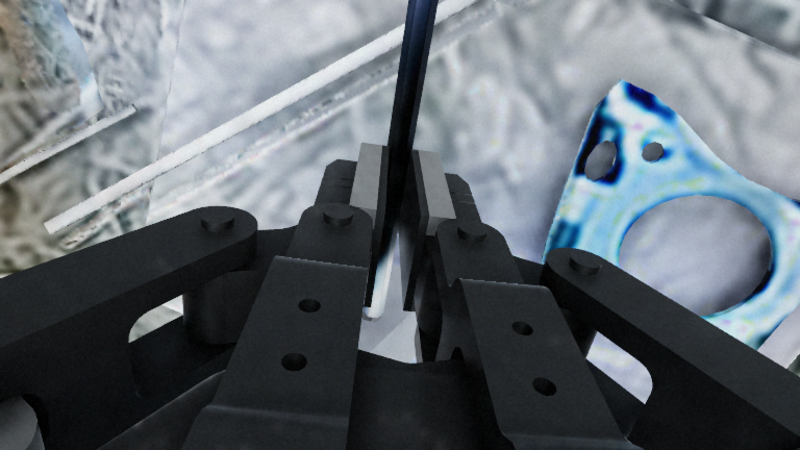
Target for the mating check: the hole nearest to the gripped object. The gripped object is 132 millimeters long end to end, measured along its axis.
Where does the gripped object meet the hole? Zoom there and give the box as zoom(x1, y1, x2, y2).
zoom(300, 250, 440, 390)
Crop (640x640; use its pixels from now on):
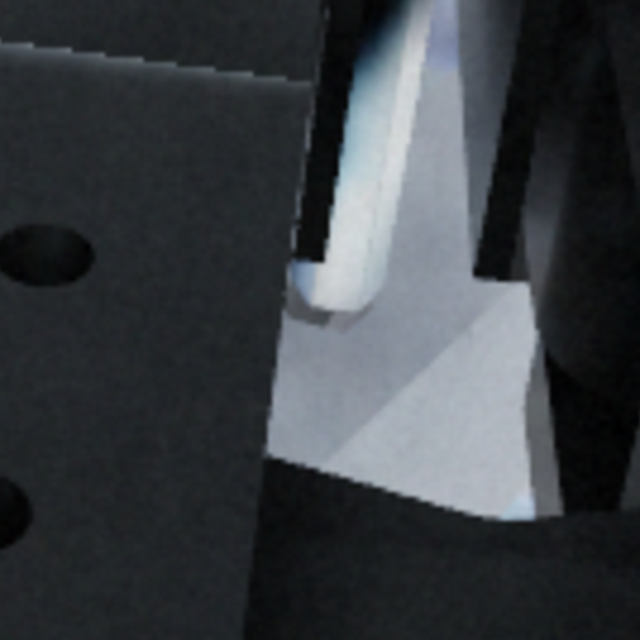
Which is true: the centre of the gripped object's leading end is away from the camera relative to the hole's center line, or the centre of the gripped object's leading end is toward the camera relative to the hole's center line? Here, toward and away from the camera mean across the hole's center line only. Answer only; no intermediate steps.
toward
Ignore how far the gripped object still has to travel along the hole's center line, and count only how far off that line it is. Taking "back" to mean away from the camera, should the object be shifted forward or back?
back
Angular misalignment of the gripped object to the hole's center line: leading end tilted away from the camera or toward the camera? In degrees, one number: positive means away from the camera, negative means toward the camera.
5
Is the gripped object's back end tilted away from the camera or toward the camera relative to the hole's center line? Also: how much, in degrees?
5° toward
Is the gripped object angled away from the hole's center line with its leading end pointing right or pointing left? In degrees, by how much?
9° right
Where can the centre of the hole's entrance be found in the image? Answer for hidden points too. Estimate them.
[319, 293]
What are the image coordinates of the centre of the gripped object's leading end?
[336, 280]
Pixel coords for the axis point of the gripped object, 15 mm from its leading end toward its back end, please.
[366, 97]
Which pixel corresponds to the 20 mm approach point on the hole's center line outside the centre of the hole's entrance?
[408, 57]
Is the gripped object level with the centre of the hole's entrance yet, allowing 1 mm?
no
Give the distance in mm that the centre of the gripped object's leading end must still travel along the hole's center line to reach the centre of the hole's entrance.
5.6 mm
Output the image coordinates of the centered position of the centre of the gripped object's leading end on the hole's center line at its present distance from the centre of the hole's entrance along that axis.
[343, 230]
